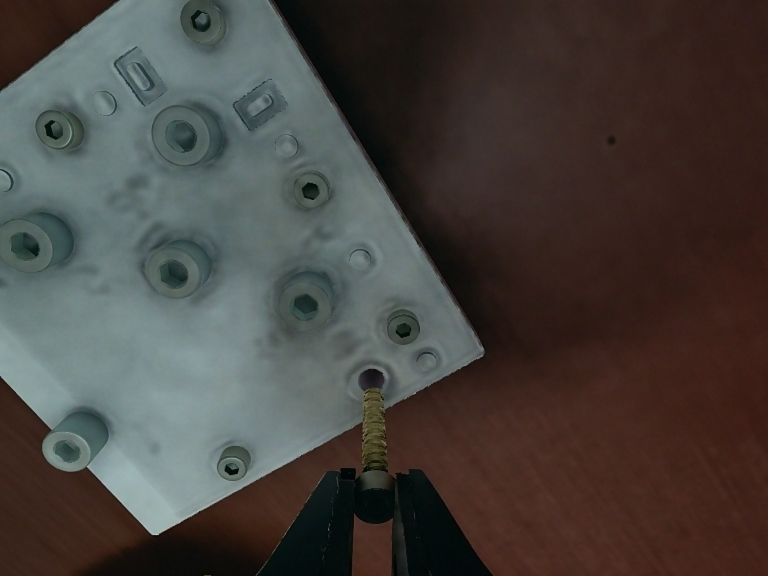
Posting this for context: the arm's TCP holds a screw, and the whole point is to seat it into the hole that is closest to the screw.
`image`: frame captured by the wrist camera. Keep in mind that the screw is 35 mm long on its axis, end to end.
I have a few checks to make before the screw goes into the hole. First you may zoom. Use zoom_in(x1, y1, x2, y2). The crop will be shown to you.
zoom_in(290, 290, 500, 500)
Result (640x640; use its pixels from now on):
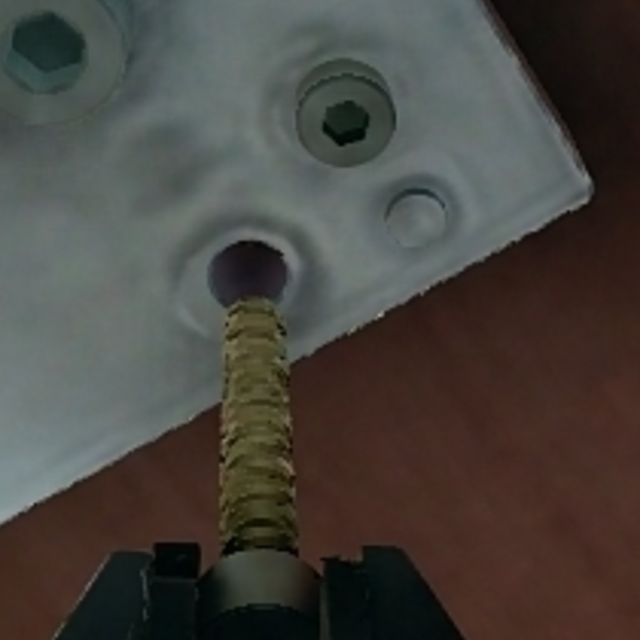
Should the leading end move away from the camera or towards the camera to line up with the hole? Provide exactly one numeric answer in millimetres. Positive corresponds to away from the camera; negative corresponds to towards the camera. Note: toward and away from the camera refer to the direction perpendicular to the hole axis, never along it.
3
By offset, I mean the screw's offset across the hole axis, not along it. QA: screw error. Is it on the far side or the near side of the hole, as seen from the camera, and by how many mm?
Near side, 3 mm
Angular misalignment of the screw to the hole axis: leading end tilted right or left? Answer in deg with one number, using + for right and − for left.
-1
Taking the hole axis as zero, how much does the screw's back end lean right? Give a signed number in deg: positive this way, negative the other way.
1
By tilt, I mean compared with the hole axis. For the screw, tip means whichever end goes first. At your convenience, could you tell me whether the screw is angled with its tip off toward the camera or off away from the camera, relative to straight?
Toward
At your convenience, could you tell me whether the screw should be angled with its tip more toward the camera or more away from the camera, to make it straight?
Away
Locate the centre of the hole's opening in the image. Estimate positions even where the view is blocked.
(249, 276)
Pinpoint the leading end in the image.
(254, 316)
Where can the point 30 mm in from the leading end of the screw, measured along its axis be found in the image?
(260, 600)
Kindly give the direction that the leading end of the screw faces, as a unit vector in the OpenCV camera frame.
[-0.03, -0.38, 0.93]
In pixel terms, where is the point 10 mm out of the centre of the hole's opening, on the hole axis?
(247, 337)
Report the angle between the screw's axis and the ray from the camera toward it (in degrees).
34°
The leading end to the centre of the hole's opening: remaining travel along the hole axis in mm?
12 mm
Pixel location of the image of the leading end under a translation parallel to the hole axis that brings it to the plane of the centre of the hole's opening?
(255, 242)
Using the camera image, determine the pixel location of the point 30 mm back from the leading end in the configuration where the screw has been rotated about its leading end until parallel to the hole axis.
(249, 573)
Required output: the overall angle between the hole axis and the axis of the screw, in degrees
4°
